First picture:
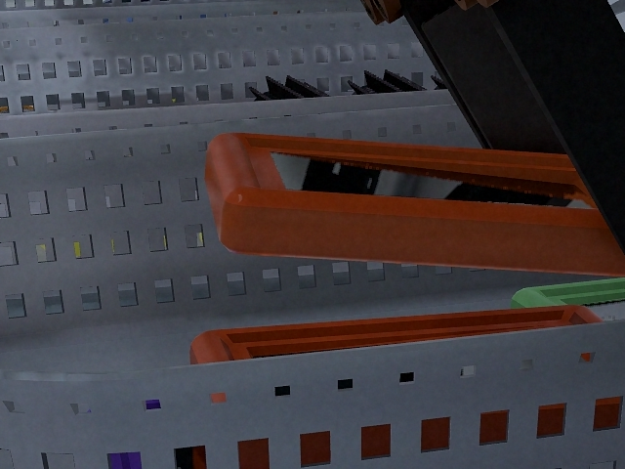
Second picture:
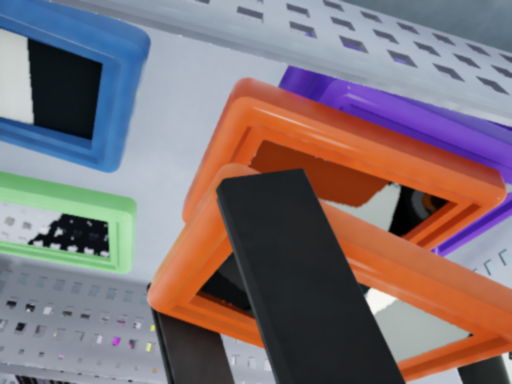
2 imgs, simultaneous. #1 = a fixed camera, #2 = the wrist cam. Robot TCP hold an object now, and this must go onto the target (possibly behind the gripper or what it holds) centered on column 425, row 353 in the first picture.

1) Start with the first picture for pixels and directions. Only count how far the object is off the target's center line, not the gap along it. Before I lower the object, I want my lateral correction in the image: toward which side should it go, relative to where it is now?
The left.

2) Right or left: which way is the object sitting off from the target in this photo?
right

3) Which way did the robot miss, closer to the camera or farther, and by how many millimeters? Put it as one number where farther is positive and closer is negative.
+1.6 mm

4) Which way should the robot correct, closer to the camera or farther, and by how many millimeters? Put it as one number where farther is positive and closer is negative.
-1.6 mm

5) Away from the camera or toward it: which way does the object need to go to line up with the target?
toward

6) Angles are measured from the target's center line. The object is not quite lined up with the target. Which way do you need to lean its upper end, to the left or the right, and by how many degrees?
To the left, 6.3°

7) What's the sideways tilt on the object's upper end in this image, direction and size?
Right, 6.3°
